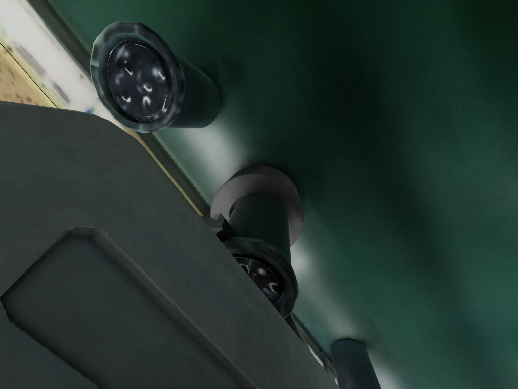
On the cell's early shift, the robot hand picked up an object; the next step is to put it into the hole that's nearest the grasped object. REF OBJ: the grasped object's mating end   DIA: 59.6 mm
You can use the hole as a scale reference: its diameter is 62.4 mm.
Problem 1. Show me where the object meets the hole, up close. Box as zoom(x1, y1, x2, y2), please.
zoom(180, 150, 340, 310)
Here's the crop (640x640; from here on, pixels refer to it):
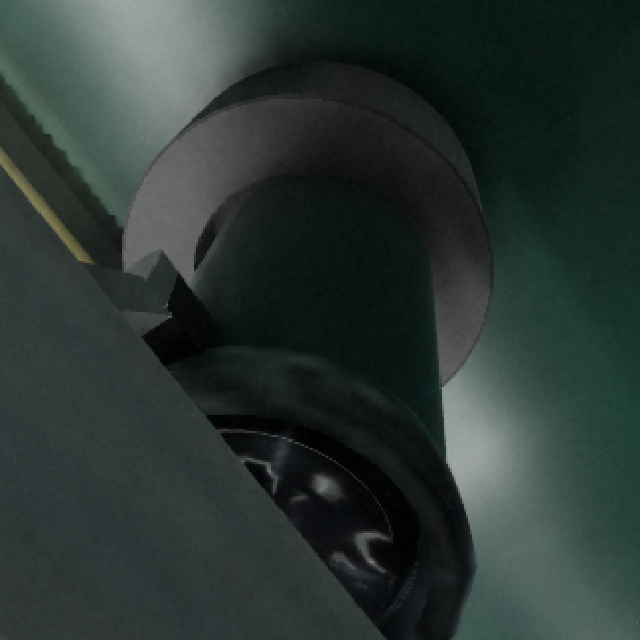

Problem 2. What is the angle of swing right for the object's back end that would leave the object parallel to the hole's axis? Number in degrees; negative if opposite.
0

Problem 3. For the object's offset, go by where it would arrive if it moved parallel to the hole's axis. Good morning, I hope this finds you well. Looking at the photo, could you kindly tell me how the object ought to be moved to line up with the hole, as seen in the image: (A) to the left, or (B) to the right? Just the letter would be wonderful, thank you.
A

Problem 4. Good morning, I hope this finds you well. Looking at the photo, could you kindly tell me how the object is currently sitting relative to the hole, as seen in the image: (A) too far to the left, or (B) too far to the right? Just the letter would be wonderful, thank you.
B

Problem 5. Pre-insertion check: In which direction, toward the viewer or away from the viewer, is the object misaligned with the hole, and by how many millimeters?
Toward the viewer, 6 mm

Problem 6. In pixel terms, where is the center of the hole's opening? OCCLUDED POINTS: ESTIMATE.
[302, 278]

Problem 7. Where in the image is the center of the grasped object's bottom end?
[322, 271]

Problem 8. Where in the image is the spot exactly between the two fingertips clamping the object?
[270, 451]

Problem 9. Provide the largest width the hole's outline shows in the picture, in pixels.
221

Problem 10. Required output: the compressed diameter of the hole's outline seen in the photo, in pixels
195

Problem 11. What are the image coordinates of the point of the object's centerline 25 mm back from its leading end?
[311, 319]

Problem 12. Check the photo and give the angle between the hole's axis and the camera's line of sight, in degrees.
29

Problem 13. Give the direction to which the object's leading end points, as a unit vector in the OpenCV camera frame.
[0.12, -0.34, 0.93]

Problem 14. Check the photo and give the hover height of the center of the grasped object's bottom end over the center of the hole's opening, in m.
0.004

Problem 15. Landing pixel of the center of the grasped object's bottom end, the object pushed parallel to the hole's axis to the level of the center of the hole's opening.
[324, 264]
